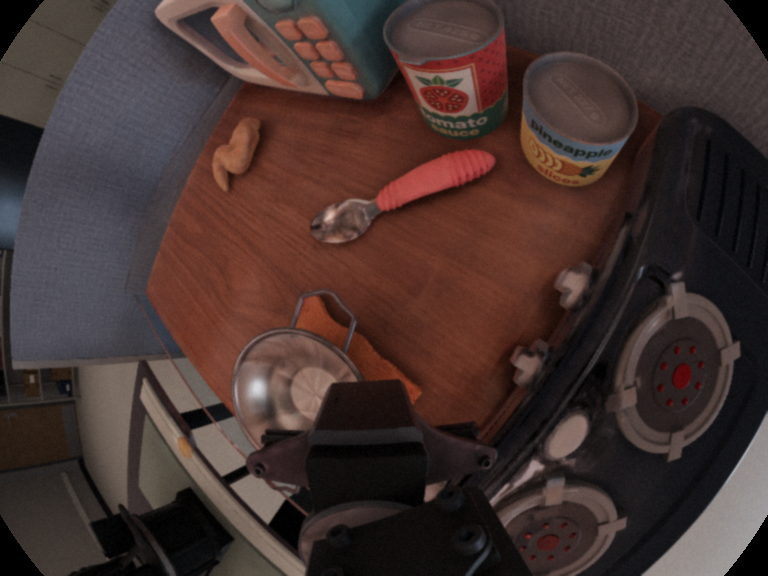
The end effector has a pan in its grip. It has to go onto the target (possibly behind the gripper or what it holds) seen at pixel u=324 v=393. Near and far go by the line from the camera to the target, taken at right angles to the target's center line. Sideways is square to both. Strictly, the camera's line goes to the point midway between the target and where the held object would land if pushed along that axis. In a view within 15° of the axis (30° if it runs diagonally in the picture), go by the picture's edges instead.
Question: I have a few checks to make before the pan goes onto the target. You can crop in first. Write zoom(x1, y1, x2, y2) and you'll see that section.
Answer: zoom(170, 170, 560, 560)
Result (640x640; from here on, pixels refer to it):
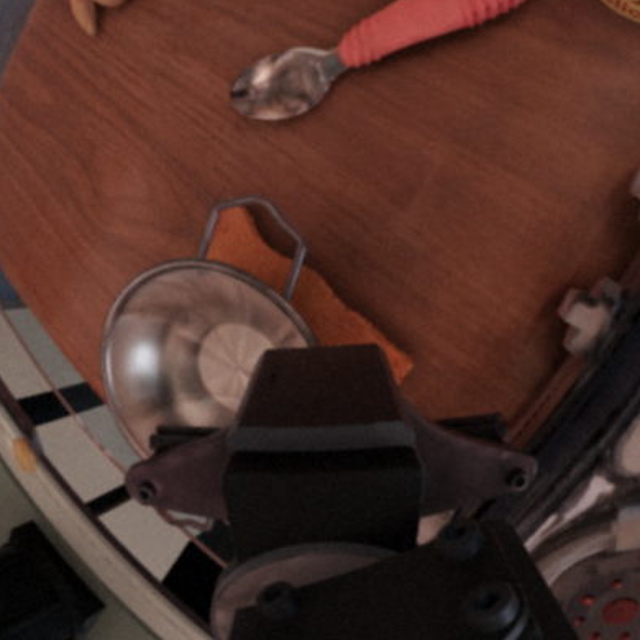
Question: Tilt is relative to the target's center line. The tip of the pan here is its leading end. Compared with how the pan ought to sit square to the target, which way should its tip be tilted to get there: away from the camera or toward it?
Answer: Toward it
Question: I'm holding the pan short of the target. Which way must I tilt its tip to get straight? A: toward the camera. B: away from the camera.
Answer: A
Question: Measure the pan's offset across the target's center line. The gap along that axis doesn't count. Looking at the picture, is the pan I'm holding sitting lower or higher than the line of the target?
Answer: higher
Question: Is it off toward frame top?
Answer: Yes
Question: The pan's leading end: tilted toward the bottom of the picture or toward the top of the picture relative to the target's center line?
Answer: up
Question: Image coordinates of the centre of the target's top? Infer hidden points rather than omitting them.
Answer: (253, 366)
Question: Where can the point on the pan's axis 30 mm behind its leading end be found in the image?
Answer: (204, 393)
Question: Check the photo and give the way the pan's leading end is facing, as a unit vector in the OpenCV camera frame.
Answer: [0.23, 0.00, 0.97]
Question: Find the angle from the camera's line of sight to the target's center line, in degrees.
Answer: 35 degrees
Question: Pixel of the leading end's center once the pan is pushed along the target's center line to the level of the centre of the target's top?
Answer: (251, 363)
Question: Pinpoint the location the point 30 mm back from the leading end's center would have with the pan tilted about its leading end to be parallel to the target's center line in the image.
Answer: (195, 386)
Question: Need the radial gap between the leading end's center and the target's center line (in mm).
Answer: 1.6 mm
